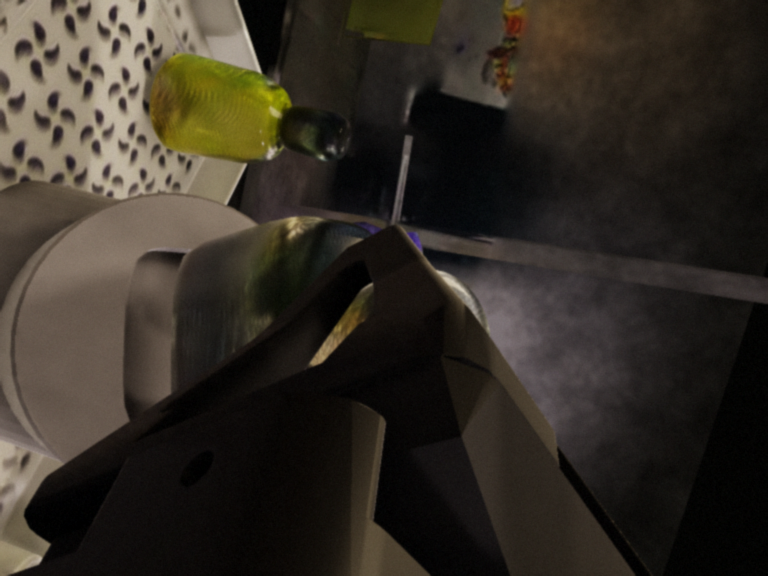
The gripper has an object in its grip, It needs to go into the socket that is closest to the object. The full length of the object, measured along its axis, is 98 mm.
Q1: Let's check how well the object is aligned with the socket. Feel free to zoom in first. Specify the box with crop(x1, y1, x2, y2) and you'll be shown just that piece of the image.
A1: crop(50, 200, 350, 500)
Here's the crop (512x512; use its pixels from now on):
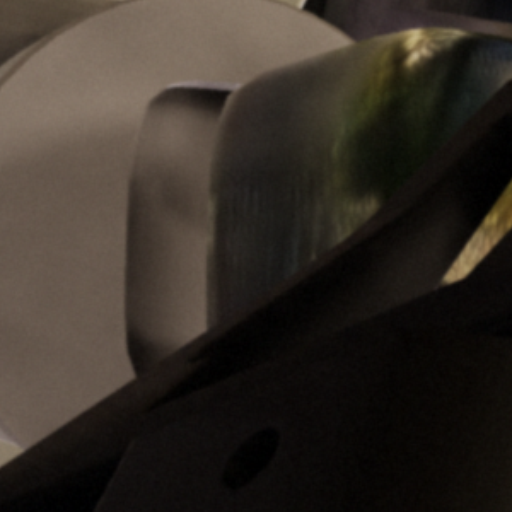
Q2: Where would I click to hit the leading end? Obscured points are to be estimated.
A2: (298, 240)
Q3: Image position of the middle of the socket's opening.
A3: (230, 241)
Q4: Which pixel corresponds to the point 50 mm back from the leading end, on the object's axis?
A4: (438, 243)
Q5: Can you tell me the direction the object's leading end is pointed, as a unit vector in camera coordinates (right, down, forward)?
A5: [-0.63, 0.06, 0.77]
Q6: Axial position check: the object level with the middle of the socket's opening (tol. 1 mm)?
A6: no
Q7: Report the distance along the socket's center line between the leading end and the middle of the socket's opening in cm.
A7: 1.82 cm
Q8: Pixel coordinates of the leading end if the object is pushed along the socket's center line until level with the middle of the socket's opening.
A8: (261, 239)
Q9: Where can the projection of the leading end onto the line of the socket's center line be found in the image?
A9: (266, 242)
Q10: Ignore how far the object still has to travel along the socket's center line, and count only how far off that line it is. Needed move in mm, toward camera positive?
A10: 6.2 mm
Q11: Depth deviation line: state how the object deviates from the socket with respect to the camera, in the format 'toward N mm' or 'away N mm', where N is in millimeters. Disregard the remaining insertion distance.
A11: away 6.2 mm
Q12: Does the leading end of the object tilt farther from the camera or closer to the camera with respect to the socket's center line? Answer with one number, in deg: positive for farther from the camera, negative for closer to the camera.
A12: -0.6
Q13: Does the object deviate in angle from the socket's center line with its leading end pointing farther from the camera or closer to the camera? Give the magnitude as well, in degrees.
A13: closer, 0.6 degrees
